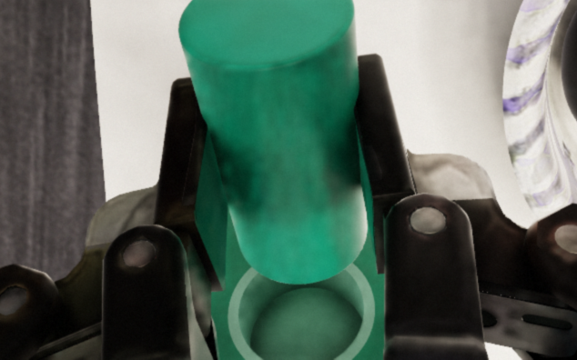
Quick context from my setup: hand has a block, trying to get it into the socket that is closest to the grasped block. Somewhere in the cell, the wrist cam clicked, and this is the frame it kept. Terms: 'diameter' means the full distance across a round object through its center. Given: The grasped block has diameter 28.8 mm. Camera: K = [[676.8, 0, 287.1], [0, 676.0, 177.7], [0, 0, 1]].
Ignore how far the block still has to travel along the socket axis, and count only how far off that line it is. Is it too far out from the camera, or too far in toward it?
Too far out from the camera, 2.9 mm.
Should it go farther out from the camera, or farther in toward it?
Farther in toward the camera, 2.9 mm.
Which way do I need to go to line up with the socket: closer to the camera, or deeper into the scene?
Closer to the camera.
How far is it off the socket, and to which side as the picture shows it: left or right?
4.5 mm to the right
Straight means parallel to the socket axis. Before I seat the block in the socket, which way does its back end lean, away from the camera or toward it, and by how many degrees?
Away from the camera, by 4 degrees.
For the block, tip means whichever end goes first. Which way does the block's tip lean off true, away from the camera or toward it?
Toward
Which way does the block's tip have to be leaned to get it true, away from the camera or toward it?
Away
